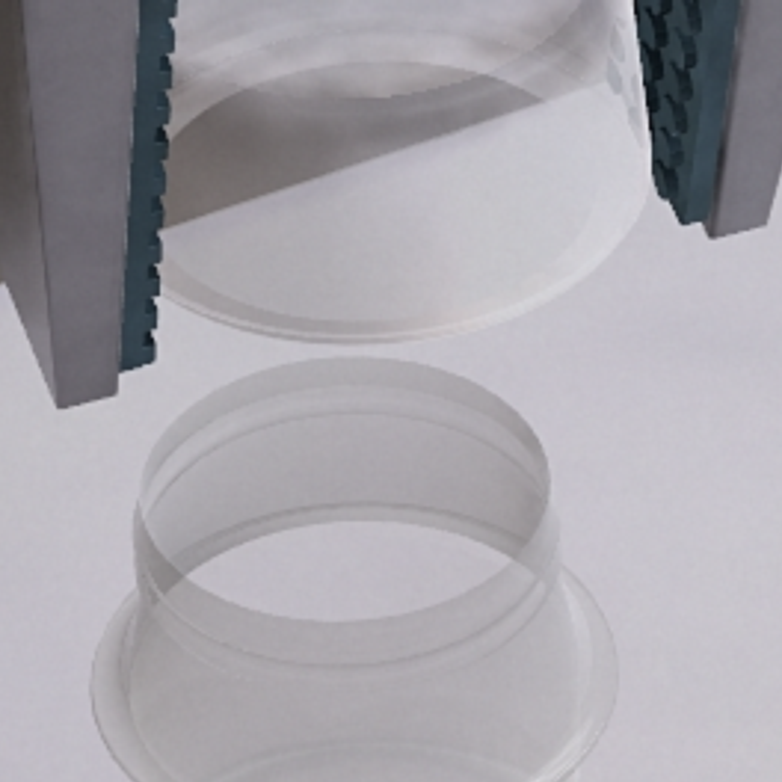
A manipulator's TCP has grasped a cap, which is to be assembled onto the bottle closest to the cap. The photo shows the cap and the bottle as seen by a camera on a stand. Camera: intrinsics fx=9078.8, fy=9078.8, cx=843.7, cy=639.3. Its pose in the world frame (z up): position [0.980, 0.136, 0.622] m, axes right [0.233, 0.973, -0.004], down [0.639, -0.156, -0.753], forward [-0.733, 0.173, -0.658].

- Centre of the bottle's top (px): (345, 516)
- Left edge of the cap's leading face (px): (90, 204)
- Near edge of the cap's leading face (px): (380, 354)
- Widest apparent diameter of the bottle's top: 429 px
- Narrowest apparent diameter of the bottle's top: 276 px
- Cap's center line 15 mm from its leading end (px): (361, 23)
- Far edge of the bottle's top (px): (339, 379)
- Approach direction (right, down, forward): [0.00, 0.75, 0.66]
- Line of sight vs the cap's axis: 55°
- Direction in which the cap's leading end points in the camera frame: [0.02, 0.79, 0.62]
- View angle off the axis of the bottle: 50°
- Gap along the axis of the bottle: 35.3 mm
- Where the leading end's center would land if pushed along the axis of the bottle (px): (389, 545)

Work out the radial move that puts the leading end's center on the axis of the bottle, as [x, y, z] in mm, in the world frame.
[-4.2, -2.6, 0.0]

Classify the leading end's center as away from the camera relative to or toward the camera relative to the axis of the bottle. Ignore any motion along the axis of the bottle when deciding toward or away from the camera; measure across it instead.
Toward

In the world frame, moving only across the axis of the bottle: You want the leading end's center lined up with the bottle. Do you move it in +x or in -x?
-x

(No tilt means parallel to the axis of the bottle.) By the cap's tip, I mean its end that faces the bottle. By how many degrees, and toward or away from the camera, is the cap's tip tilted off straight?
3 degrees, toward the camera.

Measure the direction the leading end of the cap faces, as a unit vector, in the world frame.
[0.06, 0.00, -1.00]
